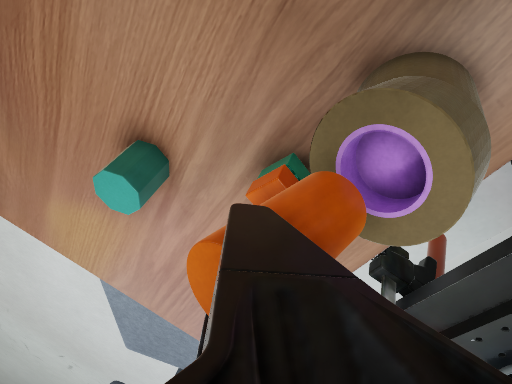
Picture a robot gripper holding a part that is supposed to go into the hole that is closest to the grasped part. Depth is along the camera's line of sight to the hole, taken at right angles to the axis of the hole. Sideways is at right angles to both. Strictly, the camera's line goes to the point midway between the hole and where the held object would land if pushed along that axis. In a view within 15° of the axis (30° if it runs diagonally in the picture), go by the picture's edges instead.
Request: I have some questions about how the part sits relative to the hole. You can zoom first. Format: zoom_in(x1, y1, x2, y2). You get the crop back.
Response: zoom_in(280, 110, 480, 310)
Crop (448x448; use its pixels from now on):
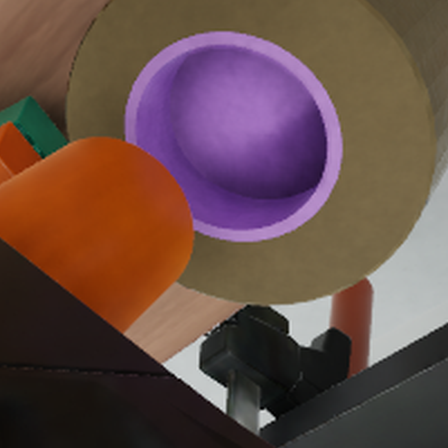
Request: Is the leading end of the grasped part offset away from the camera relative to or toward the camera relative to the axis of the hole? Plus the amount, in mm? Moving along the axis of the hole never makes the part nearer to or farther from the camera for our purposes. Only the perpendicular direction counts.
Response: away, 14.6 mm
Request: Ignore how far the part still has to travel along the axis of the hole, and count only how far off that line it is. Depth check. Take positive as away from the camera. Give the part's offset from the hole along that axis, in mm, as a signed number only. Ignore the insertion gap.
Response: +14.6
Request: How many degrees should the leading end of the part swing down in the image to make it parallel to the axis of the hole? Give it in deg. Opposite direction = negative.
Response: -1
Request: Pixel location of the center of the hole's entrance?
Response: (224, 140)
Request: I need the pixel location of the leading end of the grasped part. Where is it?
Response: (113, 217)
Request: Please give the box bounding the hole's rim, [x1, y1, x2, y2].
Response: [135, 45, 327, 230]
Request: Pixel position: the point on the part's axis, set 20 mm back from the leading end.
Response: (50, 266)
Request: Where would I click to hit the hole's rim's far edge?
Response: (160, 192)
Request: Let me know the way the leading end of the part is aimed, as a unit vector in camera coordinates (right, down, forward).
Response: [0.62, -0.34, 0.71]
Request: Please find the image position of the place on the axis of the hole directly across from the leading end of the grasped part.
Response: (178, 178)
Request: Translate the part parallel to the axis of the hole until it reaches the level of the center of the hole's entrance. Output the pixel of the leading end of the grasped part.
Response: (161, 178)
